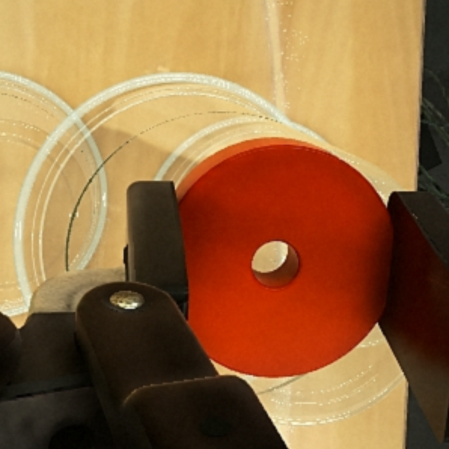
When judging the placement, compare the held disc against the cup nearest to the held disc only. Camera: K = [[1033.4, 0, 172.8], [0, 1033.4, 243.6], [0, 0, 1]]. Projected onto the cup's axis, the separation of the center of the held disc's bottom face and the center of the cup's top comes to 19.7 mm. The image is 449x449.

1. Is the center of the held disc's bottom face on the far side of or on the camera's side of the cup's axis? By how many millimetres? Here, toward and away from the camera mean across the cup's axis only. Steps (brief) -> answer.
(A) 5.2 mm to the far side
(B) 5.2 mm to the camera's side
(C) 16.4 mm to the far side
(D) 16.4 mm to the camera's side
Leading end at (269, 249), cup at (308, 288)
Gap along the axis ≈ 19.7 mm
Pushed straight on, it lands at (235, 239)
Its miss has a component of 85.0 px towards the camera
Scale that way ≈ 5.17 px/mm
Offset = 85.0 / 5.17 = 16.4 mm
Answer: D
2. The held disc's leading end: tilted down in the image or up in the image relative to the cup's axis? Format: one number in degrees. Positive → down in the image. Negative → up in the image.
-10
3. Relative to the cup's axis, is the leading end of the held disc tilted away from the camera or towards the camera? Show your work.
Leading end at (269, 249)
10 mm back along its center line: (280, 264)
If it were straight, that would be at (289, 256)
The difference has a component of 5.3 px towards the camera
At about 6.16 px/mm, that's 5.3 / 6.16 = 0.9 mm
Its back end leans asin(0.9 / 10) = 5° that way, so its leading end points away from the camera
Answer: Away
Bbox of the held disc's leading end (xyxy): [156, 137, 380, 356]
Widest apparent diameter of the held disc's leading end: 228 px
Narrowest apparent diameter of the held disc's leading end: 217 px
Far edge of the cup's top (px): (404, 321)
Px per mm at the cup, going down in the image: 5.4
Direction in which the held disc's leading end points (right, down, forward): [-0.08, -0.22, 0.97]
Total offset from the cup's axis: 16.9 mm
